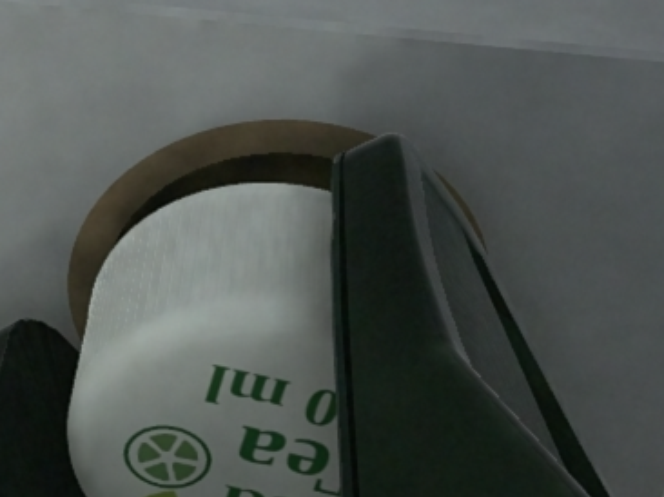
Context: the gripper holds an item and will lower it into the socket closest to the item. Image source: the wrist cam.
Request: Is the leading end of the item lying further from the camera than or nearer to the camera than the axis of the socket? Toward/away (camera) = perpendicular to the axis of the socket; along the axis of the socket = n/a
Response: Nearer
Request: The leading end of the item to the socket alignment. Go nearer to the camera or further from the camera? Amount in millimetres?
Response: Further, 4.8 mm
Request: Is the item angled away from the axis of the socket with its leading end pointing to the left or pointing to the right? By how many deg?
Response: Right, 4°
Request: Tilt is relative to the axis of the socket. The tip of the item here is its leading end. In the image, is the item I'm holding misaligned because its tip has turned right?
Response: Yes
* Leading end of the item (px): [271, 332]
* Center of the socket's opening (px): [276, 295]
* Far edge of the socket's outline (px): [283, 418]
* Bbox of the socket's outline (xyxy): [104, 153, 451, 418]
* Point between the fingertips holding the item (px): [281, 367]
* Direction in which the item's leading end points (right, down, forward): [0.13, -0.54, 0.83]
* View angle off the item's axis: 41°
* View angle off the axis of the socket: 40°
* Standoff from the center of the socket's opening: 10.4 mm
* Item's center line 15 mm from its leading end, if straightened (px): [279, 468]
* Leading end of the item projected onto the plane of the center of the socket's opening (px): [267, 254]
